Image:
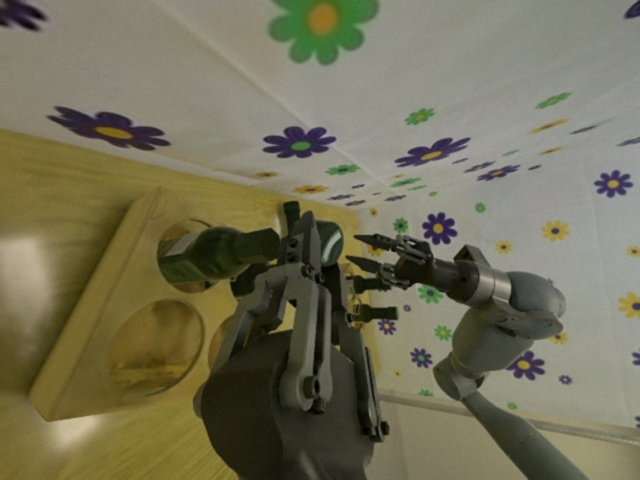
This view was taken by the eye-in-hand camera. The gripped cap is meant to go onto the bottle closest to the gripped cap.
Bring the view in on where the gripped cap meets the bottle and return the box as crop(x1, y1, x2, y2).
crop(240, 180, 370, 310)
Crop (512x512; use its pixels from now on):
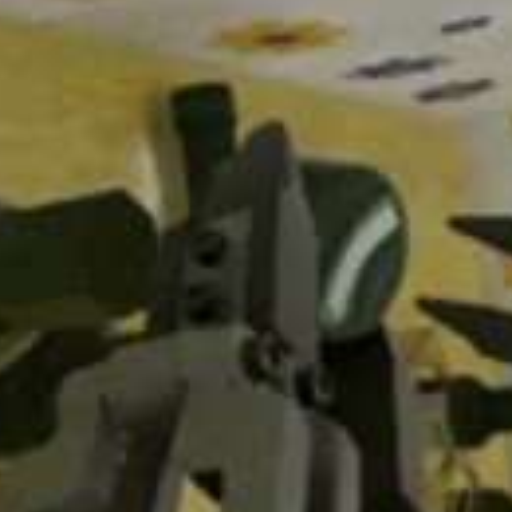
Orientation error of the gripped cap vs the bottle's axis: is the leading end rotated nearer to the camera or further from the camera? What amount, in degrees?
further, 14.9°
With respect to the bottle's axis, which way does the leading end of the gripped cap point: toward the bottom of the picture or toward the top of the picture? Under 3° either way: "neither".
up
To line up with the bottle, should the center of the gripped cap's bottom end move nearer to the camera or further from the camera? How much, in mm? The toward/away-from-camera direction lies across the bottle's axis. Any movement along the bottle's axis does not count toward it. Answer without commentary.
nearer, 9.2 mm
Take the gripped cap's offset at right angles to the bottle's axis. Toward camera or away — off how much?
9.2 mm away from the camera.
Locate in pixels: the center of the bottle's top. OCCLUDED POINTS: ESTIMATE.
(121, 252)
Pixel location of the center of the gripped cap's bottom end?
(243, 232)
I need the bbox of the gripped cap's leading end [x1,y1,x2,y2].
[181, 151, 298, 312]
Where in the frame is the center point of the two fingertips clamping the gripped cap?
(306, 183)
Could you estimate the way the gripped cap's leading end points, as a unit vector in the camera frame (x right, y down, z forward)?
[-0.75, -0.13, 0.65]
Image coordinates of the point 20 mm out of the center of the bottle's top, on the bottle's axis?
(206, 237)
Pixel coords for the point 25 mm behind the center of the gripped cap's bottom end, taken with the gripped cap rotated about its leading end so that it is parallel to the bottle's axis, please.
(361, 212)
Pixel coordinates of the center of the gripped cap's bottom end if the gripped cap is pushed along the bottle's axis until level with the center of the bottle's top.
(151, 248)
